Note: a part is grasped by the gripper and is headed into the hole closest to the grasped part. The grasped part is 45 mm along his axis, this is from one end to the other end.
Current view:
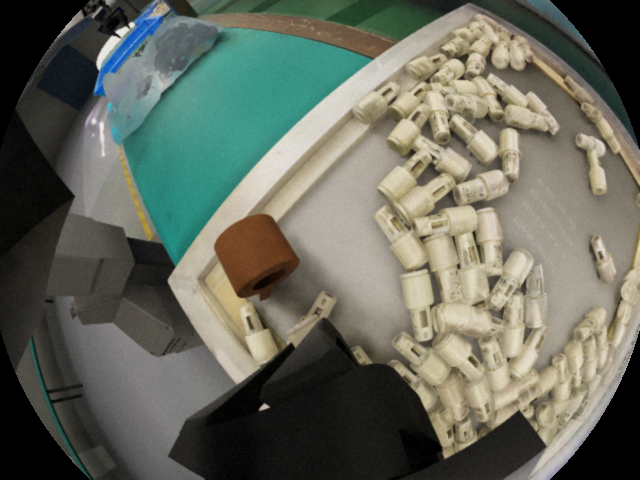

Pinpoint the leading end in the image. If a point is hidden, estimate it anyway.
[300, 322]
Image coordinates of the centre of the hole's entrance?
[269, 280]
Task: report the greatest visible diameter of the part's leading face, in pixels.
36 px
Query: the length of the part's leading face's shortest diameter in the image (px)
1 px
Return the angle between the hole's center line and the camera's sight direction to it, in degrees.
77°
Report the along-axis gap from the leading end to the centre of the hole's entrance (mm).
29.2 mm
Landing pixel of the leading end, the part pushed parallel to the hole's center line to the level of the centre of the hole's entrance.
[272, 276]
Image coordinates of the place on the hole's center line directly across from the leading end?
[297, 324]
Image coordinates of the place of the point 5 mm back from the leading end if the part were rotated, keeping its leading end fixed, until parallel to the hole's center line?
[306, 330]
